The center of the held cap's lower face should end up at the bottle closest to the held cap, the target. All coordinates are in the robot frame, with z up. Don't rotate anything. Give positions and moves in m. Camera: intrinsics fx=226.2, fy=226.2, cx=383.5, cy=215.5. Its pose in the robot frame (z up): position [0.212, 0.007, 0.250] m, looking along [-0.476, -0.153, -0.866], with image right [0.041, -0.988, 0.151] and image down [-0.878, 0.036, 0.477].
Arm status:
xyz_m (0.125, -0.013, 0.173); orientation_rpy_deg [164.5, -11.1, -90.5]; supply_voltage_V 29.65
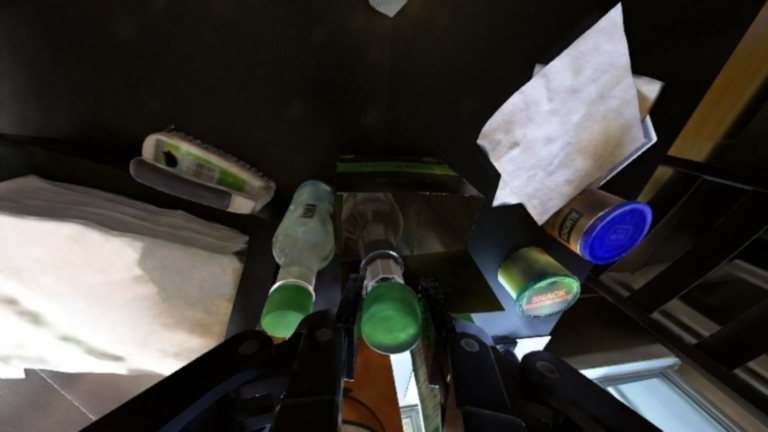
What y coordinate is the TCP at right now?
-0.013 m
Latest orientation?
[164.5, -11.1, -90.5]
